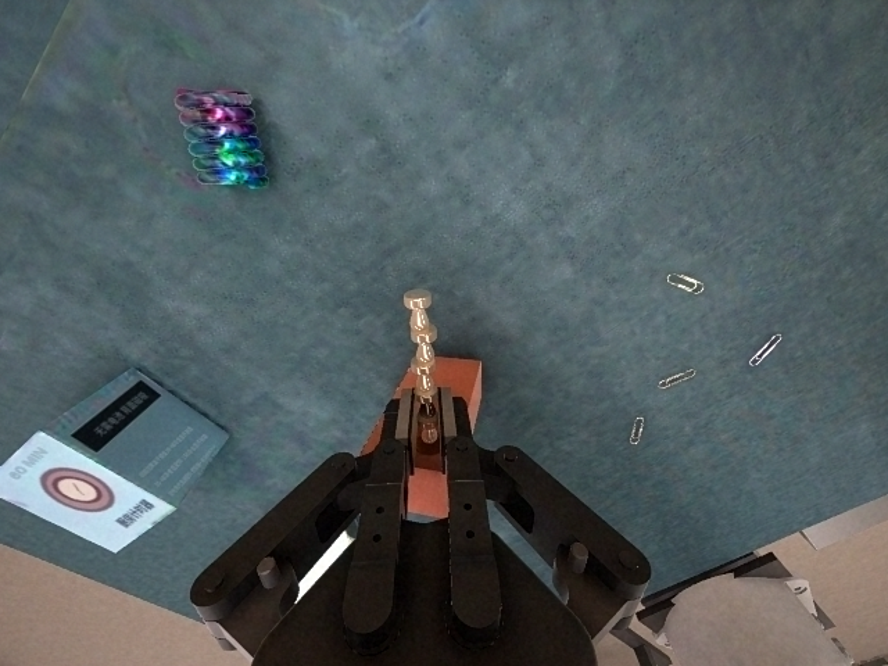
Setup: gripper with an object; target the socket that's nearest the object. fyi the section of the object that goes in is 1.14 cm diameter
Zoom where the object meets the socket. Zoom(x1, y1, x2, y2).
zoom(360, 360, 500, 500)
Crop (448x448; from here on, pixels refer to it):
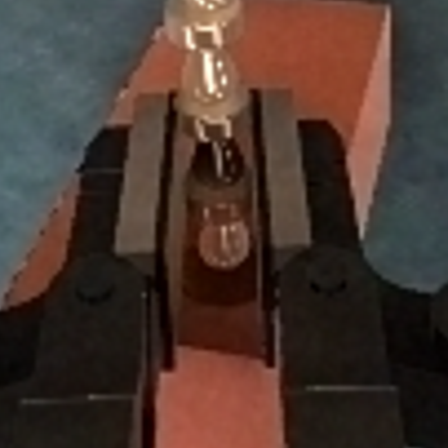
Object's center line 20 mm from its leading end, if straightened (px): [218, 158]
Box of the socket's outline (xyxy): [180, 235, 276, 305]
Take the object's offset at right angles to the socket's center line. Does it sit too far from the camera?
Yes.
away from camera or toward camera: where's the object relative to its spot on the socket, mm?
away from camera, 2.8 mm
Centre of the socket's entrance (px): [228, 269]
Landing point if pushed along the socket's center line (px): [225, 256]
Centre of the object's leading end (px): [225, 255]
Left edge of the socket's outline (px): [179, 273]
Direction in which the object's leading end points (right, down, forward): [0.04, 0.88, 0.48]
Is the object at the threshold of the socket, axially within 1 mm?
Yes
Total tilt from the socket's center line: 2 degrees
